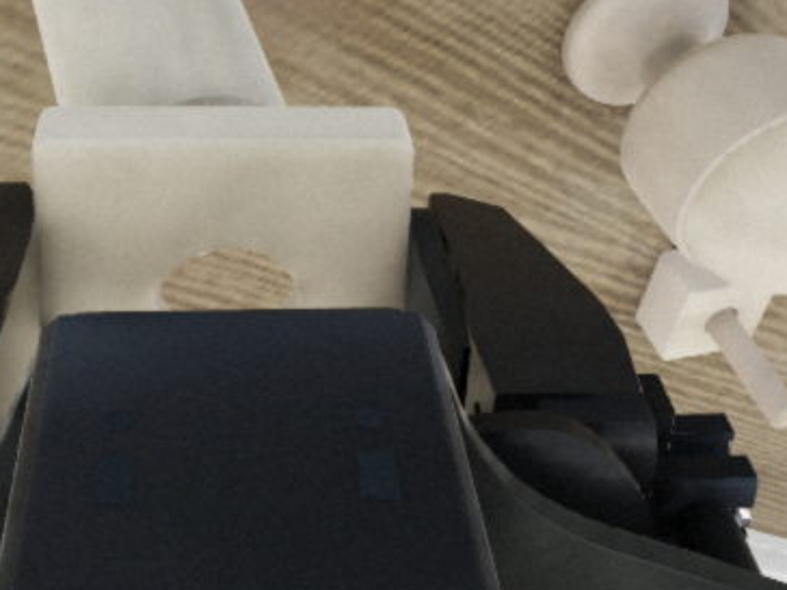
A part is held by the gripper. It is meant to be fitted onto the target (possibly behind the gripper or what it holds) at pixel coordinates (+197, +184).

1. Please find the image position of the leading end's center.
(223, 267)

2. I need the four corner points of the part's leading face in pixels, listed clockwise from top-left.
(39, 102), (405, 99), (385, 412), (54, 423)

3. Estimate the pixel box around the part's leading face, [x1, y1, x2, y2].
[39, 99, 405, 423]

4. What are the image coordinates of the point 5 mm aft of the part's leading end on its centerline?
(224, 289)

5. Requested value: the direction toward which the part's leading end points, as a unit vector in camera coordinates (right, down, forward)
[-0.10, -0.37, 0.92]

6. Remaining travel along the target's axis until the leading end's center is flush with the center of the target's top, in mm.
12.7 mm

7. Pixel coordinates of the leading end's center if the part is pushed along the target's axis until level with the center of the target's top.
(197, 196)

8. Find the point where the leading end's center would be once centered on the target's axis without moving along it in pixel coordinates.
(223, 255)

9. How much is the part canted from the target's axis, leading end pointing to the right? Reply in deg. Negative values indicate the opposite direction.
9.9

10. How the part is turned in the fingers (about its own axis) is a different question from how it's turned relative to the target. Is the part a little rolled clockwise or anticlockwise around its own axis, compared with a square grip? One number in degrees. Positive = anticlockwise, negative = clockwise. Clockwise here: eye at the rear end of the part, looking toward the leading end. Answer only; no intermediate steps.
0.9

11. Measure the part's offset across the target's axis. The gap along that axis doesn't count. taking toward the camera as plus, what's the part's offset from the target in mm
-2.2 mm

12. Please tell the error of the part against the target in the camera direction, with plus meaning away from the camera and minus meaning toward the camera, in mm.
+2.2 mm

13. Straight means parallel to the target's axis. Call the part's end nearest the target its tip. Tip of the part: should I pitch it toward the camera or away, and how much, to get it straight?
Toward, 19.1°

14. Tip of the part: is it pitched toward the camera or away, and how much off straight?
Away, 19.1°

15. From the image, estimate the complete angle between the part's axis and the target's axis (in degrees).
21.4°
